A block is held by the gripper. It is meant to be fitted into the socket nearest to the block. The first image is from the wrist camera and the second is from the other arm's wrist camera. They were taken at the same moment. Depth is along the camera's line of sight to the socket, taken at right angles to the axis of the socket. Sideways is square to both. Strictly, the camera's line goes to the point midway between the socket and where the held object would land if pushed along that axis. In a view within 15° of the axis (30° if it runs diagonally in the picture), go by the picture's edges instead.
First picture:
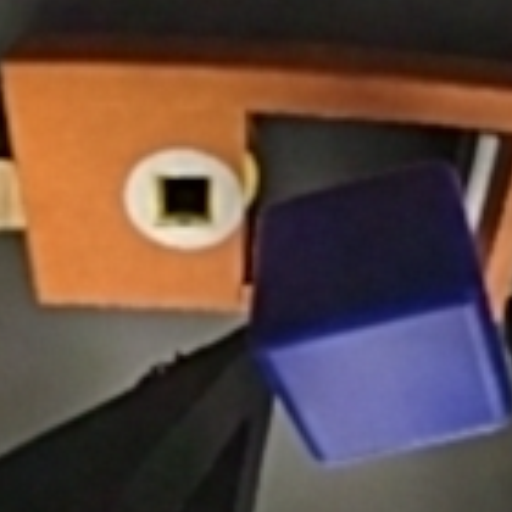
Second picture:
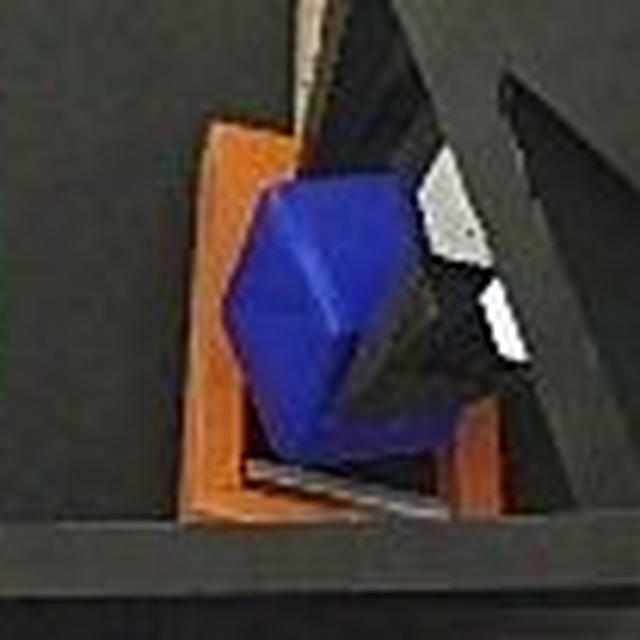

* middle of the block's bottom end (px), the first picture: (376, 247)
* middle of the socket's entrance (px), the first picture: (373, 211)
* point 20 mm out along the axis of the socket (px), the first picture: (379, 272)
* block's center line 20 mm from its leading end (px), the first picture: (382, 311)
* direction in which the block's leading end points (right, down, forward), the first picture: [-0.09, -0.69, 0.72]
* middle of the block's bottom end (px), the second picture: (329, 383)
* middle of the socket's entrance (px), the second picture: (349, 402)
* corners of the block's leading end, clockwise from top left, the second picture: (213, 316), (374, 302), (448, 452), (279, 471)
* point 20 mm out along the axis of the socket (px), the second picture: (375, 336)
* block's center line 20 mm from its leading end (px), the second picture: (356, 316)
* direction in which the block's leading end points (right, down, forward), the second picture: [-0.21, 0.81, 0.55]
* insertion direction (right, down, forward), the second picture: [-0.19, 0.81, 0.55]
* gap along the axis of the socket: 5 mm
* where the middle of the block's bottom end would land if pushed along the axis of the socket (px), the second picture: (323, 400)
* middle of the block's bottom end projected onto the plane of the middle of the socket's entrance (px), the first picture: (374, 232)
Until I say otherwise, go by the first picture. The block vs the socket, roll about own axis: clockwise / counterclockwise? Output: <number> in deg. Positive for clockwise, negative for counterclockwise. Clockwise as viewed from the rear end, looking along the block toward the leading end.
-22
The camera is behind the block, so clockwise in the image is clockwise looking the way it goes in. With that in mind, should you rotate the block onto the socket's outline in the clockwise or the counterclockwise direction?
Rotate it in the clockwise direction.
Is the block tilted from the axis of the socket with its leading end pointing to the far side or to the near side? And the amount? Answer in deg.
far side, 1°
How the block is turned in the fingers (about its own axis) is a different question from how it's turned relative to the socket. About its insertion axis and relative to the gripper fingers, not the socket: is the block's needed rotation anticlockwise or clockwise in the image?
clockwise
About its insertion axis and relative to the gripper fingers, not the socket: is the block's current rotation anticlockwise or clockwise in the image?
anticlockwise
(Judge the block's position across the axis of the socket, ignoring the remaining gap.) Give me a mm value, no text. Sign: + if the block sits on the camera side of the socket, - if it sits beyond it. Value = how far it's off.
-6
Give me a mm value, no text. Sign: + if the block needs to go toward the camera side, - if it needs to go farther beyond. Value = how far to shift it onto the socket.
6
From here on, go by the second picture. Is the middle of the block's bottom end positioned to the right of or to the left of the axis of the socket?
left
